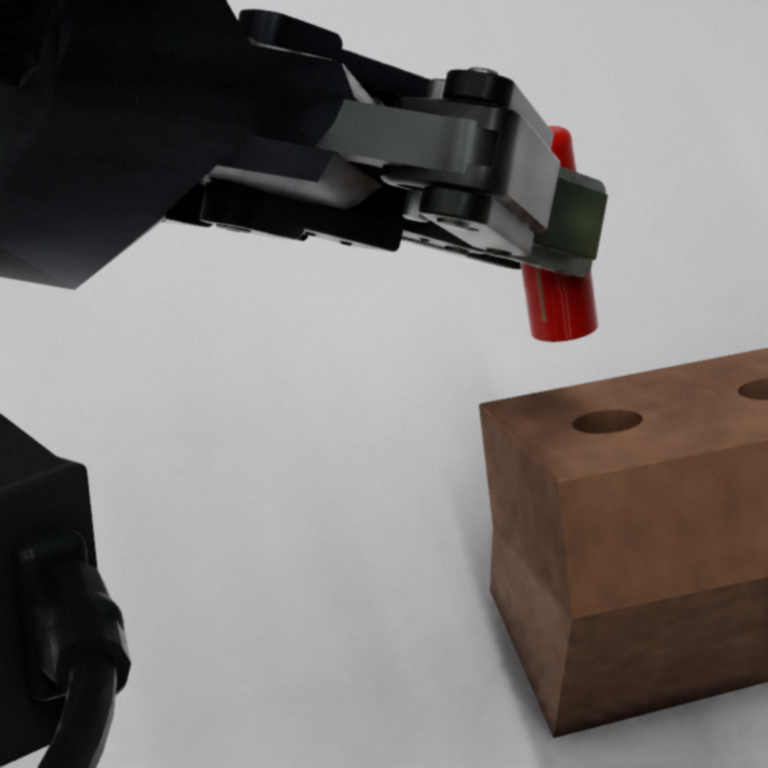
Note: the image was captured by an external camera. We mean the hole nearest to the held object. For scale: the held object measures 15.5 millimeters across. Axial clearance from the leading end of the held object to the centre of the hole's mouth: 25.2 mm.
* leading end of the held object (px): (564, 330)
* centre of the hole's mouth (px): (607, 421)
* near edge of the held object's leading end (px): (565, 341)
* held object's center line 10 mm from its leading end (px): (558, 288)
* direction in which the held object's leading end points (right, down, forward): [0.17, 0.93, 0.33]
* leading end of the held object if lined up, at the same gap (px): (597, 318)
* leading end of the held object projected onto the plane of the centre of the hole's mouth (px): (575, 435)
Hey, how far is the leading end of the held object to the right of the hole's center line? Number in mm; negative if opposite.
-7.6
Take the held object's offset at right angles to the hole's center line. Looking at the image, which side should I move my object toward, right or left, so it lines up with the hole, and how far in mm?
Right, 7.6 mm
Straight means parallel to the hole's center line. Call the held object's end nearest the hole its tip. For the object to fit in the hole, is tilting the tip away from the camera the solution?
No
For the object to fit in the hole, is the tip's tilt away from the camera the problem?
Yes
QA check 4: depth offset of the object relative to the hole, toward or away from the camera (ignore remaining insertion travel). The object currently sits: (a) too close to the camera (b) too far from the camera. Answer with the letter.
a
